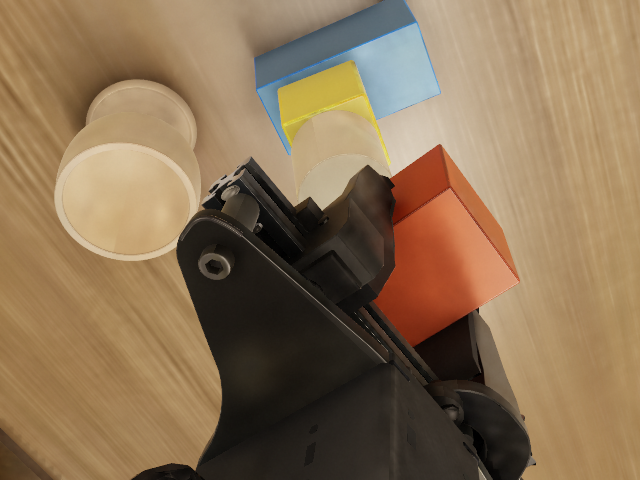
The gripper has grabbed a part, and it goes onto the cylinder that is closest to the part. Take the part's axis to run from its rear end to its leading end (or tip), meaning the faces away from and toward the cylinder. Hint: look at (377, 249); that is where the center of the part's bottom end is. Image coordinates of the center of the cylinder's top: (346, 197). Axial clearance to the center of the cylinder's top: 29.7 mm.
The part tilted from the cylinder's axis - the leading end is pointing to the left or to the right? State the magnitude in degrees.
right, 6°
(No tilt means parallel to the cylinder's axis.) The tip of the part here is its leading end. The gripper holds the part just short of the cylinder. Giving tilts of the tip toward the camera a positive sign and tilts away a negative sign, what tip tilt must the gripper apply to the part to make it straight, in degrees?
+12°
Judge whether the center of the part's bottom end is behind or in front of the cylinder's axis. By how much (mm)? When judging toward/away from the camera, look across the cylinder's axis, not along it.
in front, 0.3 mm
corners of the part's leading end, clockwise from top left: (257, 270), (439, 142), (504, 228), (323, 343)
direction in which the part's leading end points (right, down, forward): [0.06, -0.42, 0.90]
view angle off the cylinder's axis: 33°
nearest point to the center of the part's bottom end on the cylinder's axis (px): (360, 255)
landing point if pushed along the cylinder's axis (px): (362, 192)
